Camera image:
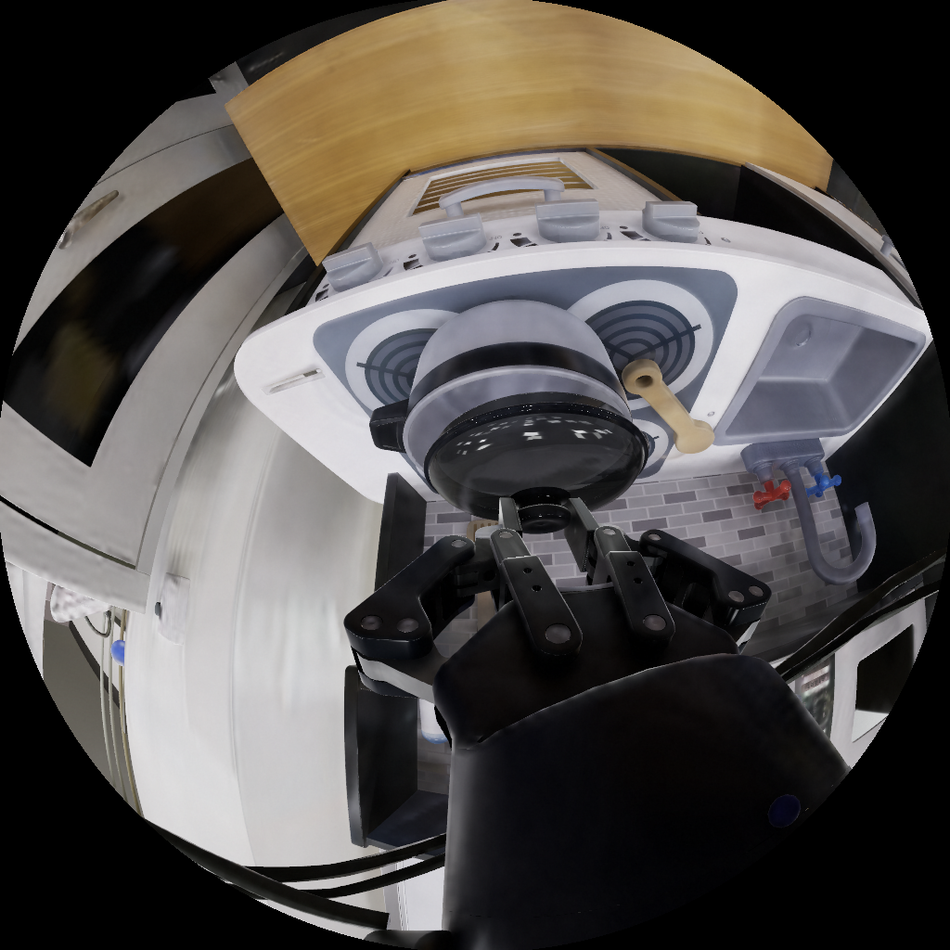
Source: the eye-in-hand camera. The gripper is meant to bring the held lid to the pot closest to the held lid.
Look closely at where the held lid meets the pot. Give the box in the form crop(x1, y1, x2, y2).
crop(240, 180, 720, 660)
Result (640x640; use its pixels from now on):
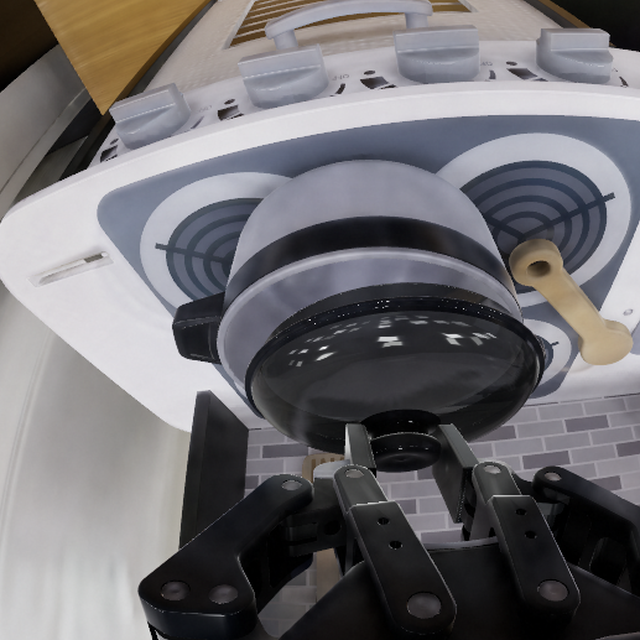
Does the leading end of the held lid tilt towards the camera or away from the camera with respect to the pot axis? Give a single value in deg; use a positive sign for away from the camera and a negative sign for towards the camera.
0
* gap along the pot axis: 2.6 mm
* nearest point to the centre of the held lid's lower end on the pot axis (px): (372,366)
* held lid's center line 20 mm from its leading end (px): (398,415)
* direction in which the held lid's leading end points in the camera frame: [0.01, -0.89, 0.45]
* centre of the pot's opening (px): (372,361)
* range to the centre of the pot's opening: 17.8 cm
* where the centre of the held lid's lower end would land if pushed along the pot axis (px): (394,365)
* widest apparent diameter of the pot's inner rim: 291 px
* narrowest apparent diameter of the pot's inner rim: 158 px
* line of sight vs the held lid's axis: 61°
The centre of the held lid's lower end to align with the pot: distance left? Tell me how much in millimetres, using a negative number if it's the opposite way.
8.8
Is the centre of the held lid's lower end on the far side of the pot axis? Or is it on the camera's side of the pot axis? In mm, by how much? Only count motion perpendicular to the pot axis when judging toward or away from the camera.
4.4 mm to the far side
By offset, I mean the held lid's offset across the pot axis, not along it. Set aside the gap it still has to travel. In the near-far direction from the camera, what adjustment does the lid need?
Move it nearer the camera.
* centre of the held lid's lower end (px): (394,370)
